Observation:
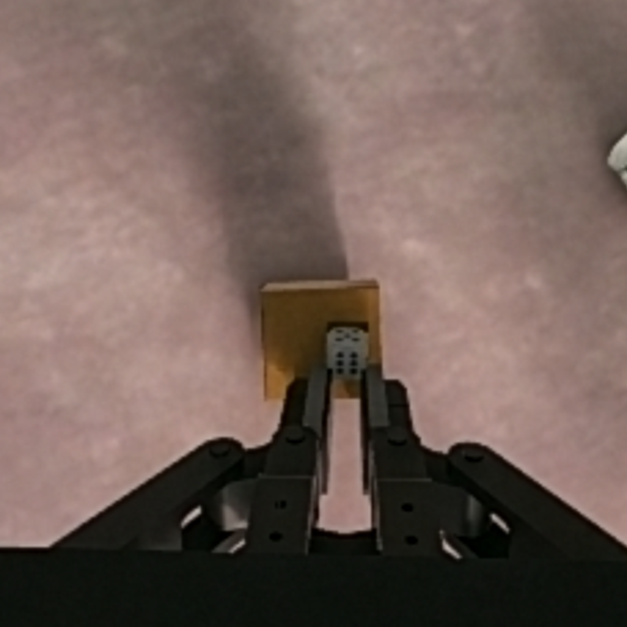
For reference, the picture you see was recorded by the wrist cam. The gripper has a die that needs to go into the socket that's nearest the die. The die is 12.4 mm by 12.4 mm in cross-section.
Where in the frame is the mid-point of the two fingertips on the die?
[346, 400]

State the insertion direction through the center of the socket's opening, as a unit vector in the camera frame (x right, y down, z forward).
[0.02, -0.09, 1.00]

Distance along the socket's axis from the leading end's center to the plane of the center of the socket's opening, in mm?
Unclear when looking along the axis: about 0 to 10 mm. A look from the side would help.

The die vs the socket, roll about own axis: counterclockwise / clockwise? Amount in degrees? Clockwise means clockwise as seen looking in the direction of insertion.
clockwise, 3°

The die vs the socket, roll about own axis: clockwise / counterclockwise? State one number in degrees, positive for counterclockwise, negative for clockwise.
-3

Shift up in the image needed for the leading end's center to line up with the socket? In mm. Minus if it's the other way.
0

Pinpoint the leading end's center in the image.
[347, 344]

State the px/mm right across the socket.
3.1

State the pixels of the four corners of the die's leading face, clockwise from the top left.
[328, 326], [367, 327], [366, 362], [328, 361]

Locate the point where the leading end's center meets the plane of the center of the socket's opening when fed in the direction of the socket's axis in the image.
[347, 342]

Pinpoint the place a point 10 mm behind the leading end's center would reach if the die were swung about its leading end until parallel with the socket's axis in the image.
[347, 351]

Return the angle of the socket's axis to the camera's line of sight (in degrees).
11°

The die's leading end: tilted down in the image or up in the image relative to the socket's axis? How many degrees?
up, 16°

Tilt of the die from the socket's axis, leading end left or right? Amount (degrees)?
right, 1°
